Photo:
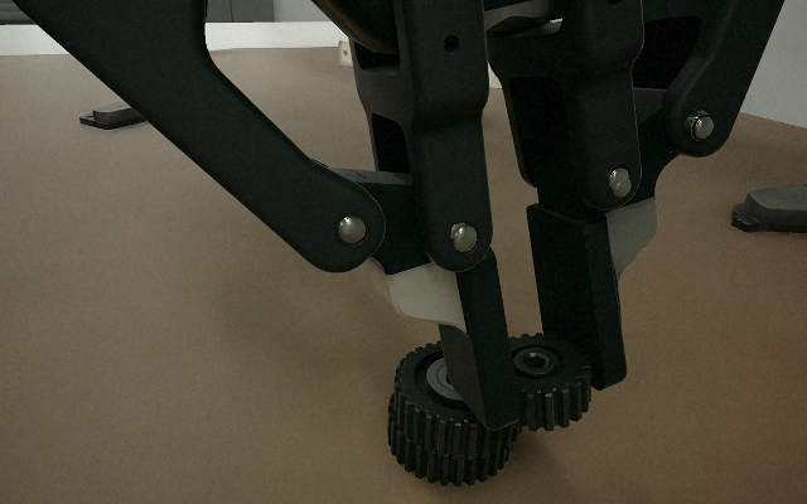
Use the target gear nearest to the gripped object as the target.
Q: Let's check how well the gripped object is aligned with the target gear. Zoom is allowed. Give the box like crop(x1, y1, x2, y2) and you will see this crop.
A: crop(320, 44, 780, 504)
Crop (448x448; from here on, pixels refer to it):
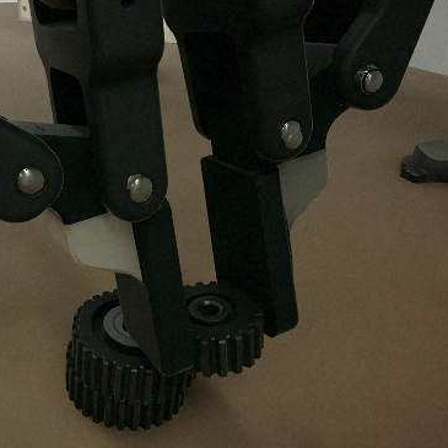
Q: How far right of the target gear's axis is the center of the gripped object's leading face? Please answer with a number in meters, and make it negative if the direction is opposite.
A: 0.018
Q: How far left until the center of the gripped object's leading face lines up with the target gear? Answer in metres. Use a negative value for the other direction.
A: 0.018
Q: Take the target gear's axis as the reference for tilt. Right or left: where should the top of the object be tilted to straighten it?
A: right
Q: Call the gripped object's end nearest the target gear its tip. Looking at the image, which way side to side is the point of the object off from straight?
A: Right
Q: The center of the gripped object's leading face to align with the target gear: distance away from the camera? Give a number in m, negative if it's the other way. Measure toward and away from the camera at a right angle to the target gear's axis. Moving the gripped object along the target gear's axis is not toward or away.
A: 0.009
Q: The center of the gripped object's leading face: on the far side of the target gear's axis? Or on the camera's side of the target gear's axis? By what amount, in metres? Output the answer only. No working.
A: camera's side, 0.009 m
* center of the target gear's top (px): [137, 323]
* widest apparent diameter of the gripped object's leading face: 102 px
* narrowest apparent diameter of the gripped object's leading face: 65 px
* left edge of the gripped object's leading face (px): [161, 341]
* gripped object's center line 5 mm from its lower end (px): [210, 325]
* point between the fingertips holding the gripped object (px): [207, 327]
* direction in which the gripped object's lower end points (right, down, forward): [0.15, 0.90, 0.41]
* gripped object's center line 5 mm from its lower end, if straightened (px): [214, 325]
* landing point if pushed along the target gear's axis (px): [208, 361]
